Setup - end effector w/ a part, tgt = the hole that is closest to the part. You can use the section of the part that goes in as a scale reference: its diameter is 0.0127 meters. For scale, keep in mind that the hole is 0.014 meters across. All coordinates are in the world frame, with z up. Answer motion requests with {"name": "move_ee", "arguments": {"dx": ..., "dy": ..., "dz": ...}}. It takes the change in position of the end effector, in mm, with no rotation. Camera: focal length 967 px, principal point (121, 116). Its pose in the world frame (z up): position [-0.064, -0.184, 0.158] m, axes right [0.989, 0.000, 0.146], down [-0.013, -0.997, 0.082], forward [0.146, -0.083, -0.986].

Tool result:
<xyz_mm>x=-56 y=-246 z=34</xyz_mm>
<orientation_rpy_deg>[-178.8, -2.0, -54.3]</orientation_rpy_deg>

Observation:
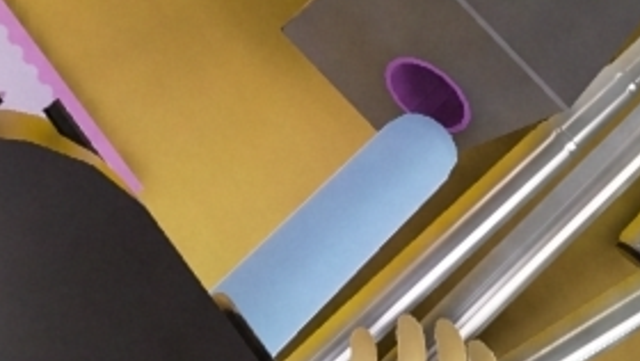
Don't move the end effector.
{"name": "move_ee", "arguments": {"dx": 0, "dy": 0, "dz": 0}}

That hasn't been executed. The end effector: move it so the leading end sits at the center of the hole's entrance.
{"name": "move_ee", "arguments": {"dx": 0, "dy": 7, "dz": -2}}
